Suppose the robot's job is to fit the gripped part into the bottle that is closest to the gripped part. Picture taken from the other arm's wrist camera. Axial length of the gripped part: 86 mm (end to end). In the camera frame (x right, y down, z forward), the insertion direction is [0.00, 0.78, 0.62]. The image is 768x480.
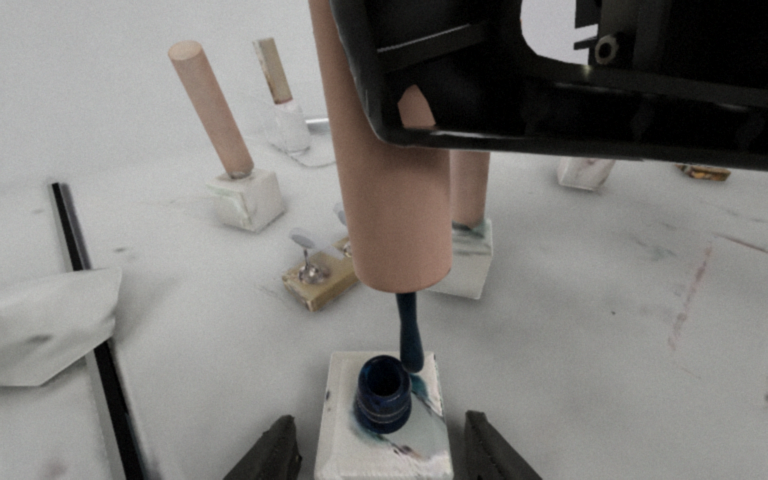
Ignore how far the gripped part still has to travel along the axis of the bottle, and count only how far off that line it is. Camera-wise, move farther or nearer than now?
Farther
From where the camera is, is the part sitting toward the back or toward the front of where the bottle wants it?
front
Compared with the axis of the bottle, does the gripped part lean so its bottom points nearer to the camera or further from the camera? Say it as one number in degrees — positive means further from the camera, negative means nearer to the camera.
-9
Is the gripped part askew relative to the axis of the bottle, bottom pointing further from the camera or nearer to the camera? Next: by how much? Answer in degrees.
9° nearer
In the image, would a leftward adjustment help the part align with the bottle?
Yes
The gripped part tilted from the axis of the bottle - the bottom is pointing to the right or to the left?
right
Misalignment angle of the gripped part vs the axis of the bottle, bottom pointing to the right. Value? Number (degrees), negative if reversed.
8
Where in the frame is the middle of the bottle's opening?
(383, 377)
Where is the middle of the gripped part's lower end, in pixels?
(413, 367)
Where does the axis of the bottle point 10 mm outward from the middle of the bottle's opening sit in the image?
(384, 352)
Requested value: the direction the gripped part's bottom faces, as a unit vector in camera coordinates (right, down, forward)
[0.11, 0.87, 0.47]
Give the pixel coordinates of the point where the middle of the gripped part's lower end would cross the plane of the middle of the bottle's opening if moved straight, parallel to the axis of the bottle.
(411, 382)
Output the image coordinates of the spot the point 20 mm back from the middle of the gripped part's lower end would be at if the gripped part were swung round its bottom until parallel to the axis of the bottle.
(421, 302)
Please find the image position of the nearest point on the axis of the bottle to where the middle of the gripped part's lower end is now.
(384, 361)
